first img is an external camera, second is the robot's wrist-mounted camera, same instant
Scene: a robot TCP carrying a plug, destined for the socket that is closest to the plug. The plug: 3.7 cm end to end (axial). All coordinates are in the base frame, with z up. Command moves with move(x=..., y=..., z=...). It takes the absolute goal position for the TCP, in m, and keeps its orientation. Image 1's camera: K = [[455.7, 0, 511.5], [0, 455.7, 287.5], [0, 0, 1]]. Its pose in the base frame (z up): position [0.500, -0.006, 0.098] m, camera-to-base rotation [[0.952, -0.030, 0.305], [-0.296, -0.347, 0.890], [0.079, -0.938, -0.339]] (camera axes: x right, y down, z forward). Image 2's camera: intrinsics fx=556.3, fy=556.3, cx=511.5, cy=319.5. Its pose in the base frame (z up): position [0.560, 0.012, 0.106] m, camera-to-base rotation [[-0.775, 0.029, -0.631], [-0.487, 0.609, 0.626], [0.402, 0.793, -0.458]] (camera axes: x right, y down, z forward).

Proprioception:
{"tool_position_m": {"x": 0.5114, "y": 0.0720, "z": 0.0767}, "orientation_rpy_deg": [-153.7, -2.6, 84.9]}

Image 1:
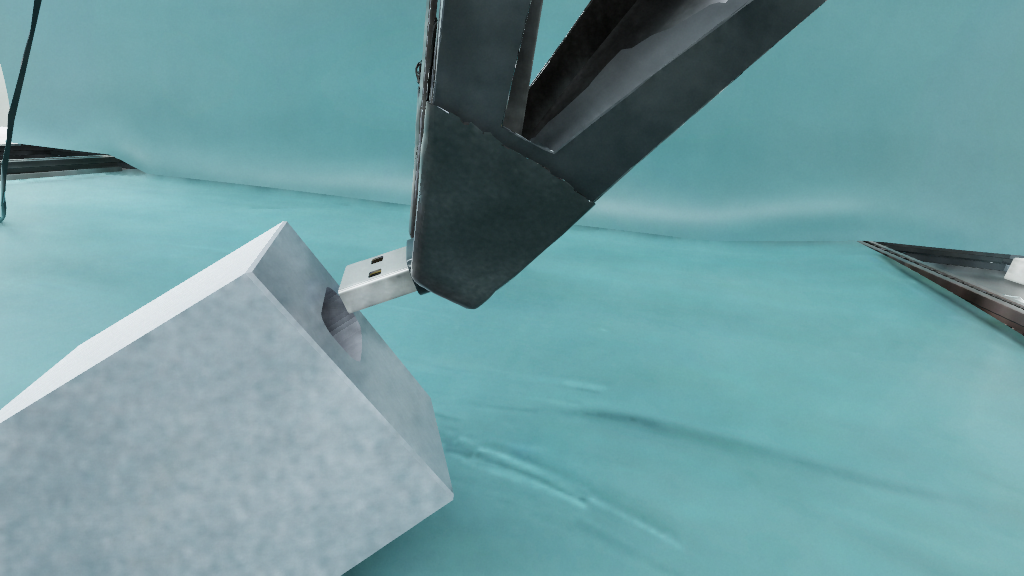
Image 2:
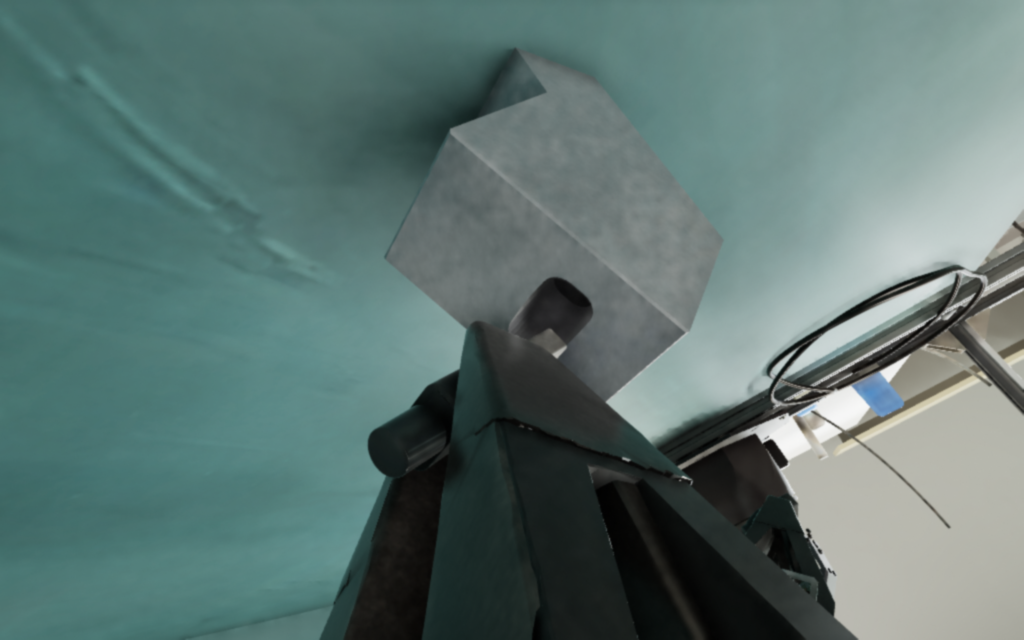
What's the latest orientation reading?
[-153.7, -2.6, 84.9]

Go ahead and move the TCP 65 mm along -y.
move(x=0.5114, y=0.0070, z=0.0767)
